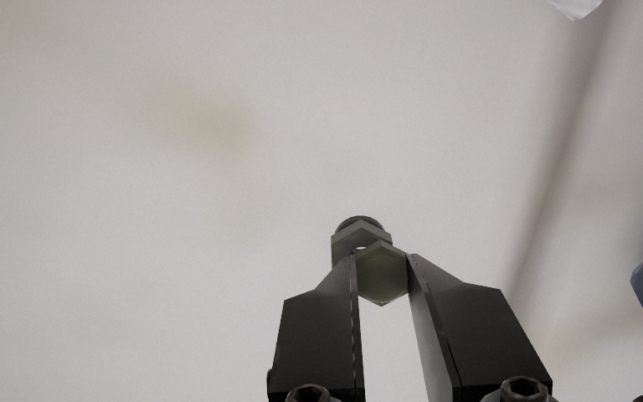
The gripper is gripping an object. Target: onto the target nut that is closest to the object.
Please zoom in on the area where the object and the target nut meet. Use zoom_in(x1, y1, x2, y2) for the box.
zoom_in(300, 170, 460, 330)
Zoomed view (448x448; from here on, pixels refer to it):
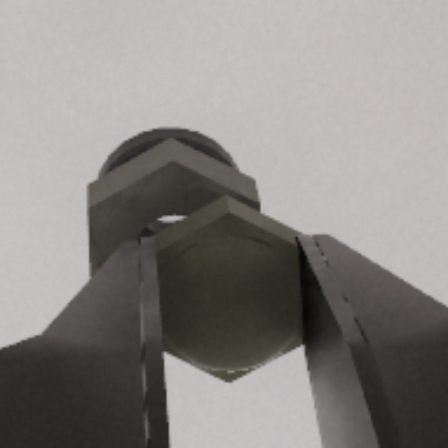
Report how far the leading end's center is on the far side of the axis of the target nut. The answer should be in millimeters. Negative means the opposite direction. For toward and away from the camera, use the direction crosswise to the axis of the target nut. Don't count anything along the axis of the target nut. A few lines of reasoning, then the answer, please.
Leading end at (225,276), target nut at (175,255)
Gap along the axis ≈ 1.9 mm
Pushed straight on, it lands at (223,265)
Its miss has a component of 16.6 px further from the camera
Scale that way ≈ 11.06 px/mm
Offset = 16.6 / 11.06 = 1.5 mm
Final answer: 1.5
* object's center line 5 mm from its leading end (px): (230,305)
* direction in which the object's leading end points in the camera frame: [0.02, -0.35, 0.94]
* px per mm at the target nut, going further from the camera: 11.1
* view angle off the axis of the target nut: 26°
